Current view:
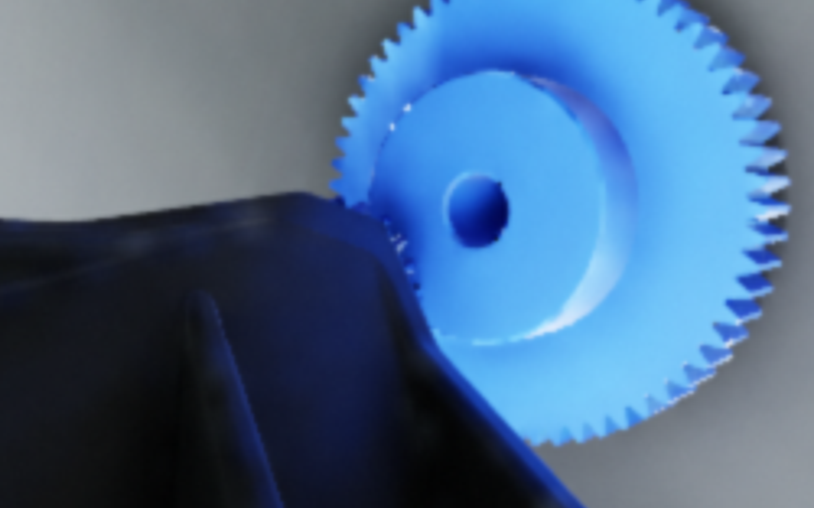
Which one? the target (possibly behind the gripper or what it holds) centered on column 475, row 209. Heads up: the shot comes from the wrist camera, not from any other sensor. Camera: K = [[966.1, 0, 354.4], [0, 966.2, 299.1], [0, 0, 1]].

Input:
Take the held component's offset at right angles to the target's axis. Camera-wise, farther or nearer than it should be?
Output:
Farther

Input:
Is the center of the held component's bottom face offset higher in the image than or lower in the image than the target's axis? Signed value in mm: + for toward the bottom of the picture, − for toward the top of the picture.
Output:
7

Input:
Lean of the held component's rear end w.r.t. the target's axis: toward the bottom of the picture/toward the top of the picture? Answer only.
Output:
down

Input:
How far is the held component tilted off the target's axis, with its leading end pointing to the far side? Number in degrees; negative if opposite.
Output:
7

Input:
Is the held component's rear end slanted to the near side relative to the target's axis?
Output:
yes

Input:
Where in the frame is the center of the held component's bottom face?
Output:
[344, 279]

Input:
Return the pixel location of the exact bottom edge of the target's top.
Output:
[486, 345]

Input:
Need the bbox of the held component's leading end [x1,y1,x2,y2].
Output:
[272, 195, 422, 358]

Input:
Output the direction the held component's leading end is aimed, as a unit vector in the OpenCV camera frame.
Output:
[0.47, -0.32, 0.82]

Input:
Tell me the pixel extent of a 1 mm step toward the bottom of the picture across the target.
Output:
8.2

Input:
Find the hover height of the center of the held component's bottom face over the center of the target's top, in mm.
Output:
4 mm
